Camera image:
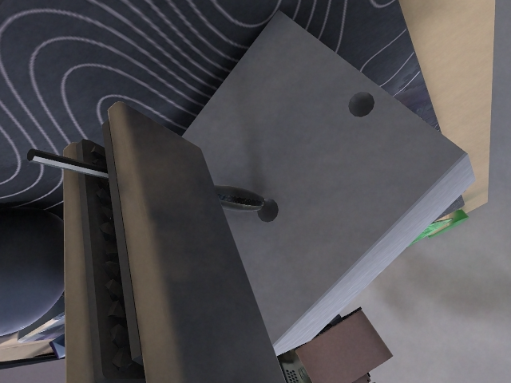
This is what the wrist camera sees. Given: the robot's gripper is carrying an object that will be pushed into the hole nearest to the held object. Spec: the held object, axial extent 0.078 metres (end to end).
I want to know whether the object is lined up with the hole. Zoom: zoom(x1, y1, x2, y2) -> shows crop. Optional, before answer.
zoom(200, 140, 300, 240)
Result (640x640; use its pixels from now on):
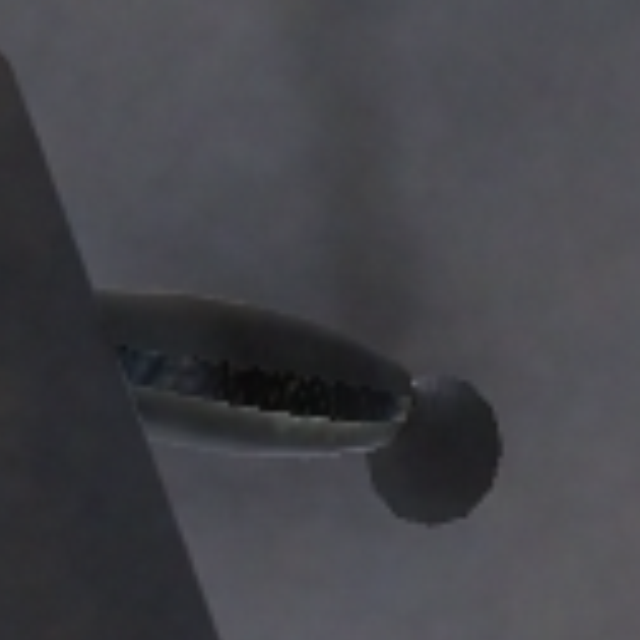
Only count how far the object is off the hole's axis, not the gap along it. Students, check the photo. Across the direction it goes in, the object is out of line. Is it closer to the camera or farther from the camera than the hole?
Farther
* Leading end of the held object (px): (373, 401)
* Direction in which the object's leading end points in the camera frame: [0.49, 0.11, 0.86]
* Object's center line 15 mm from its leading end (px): (217, 371)
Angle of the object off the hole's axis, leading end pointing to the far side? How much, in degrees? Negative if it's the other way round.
0
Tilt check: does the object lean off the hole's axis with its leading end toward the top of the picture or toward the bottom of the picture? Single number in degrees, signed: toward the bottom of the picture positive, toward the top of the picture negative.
-1
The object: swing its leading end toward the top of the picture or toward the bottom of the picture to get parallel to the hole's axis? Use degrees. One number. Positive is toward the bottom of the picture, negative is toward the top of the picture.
1
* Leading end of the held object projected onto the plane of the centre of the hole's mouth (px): (391, 404)
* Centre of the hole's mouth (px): (433, 449)
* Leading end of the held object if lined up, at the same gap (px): (416, 446)
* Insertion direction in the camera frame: [0.50, 0.13, 0.86]
